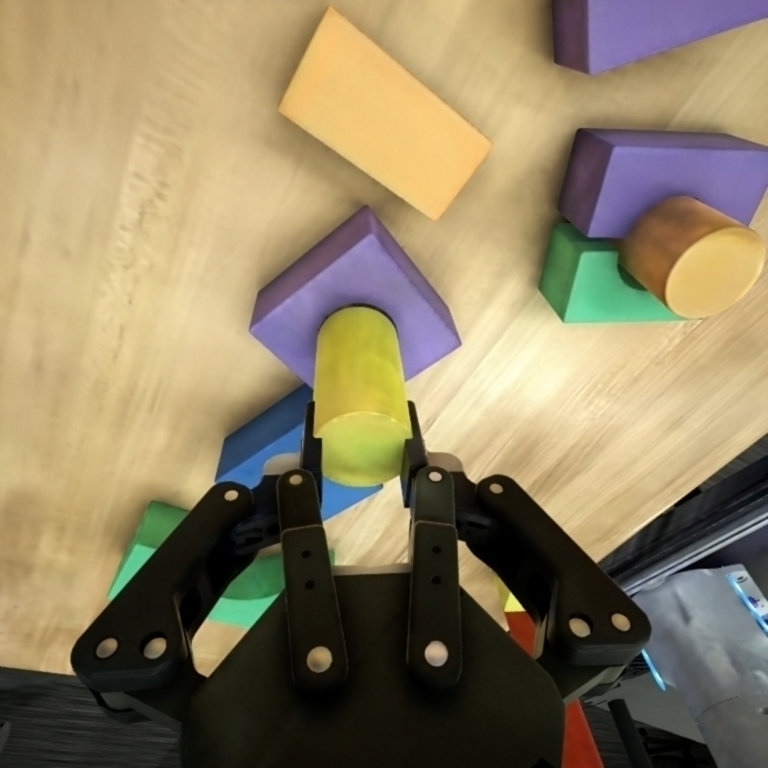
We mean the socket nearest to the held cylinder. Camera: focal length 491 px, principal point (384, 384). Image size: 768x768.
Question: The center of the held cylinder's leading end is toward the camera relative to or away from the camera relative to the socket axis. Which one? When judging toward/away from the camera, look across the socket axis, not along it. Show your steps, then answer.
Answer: Leading end at (357, 341), socket at (357, 338)
Gap along the axis ≈ 5.0 mm
Pushed straight in, it lands at (357, 335)
Its miss has a component of 3.1 px toward the camera
Scale that way ≈ 1.73 px/mm
Offset = 3.1 / 1.73 = 1.8 mm
=> toward
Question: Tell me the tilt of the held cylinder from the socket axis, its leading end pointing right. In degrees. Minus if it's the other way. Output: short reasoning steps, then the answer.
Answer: Leading end at (357, 341)
50 mm back along its center line: (360, 408)
If it were straight, that would be at (362, 408)
The difference has a component of 1.8 px left
At about 2.5 px/mm, that's 1.8 / 2.5 = 0.7 mm
Its back end leans asin(0.7 / 50) = 1° that way, so its leading end points right
=> 1
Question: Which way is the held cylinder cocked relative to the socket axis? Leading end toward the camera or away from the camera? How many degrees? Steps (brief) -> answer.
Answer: Leading end at (357, 341)
50 mm back along its center line: (360, 408)
If it were straight, that would be at (362, 408)
The difference has a component of 0.2 px away from the camera
At about 1.9 px/mm, that's 0.2 / 1.9 = 0.1 mm
Its back end leans asin(0.1 / 50) = 0° that way
=> 0 degrees
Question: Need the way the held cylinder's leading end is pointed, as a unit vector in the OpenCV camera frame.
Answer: [-0.07, -0.61, 0.79]
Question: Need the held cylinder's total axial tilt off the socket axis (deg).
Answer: 1
